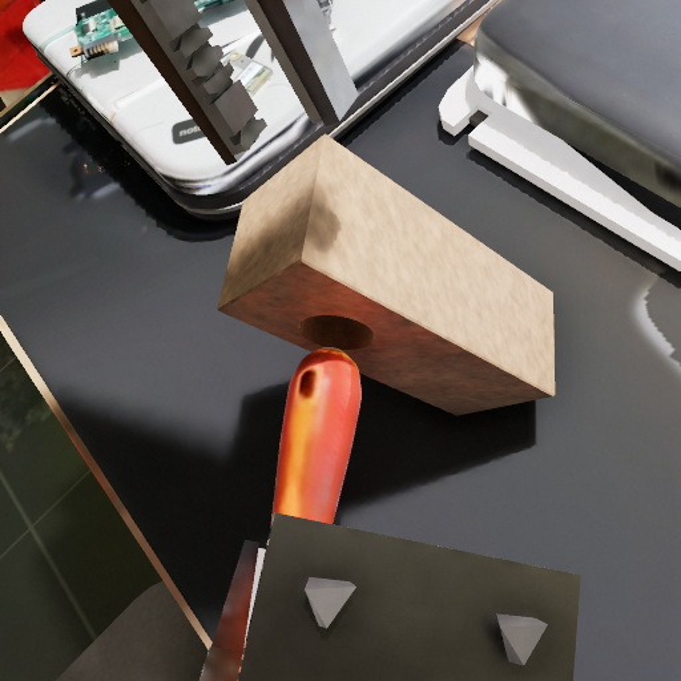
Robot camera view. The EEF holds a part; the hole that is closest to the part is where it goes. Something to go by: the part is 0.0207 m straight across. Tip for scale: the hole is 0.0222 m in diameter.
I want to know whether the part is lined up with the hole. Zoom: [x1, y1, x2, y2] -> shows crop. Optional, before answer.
[230, 310, 510, 590]
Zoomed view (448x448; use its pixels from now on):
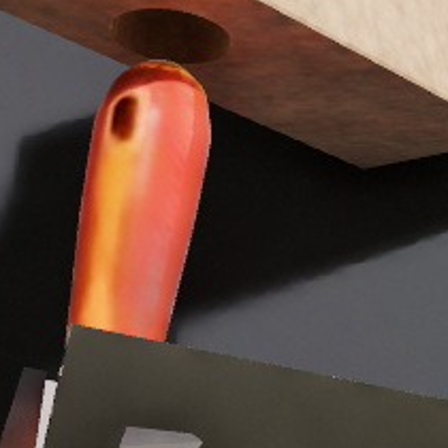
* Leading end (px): (163, 68)
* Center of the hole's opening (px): (170, 37)
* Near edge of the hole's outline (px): (174, 9)
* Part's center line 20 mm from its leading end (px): (145, 172)
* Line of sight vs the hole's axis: 65 deg
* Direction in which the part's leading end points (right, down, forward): [0.16, -0.90, 0.41]
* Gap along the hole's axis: 4 mm
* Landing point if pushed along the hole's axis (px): (167, 46)
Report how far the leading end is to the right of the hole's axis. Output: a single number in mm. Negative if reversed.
0
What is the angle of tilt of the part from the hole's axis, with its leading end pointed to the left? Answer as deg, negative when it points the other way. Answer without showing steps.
-1
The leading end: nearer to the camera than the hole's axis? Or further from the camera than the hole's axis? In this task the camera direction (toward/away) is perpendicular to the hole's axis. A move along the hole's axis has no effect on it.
Further
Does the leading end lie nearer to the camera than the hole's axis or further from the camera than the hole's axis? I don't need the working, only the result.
Further
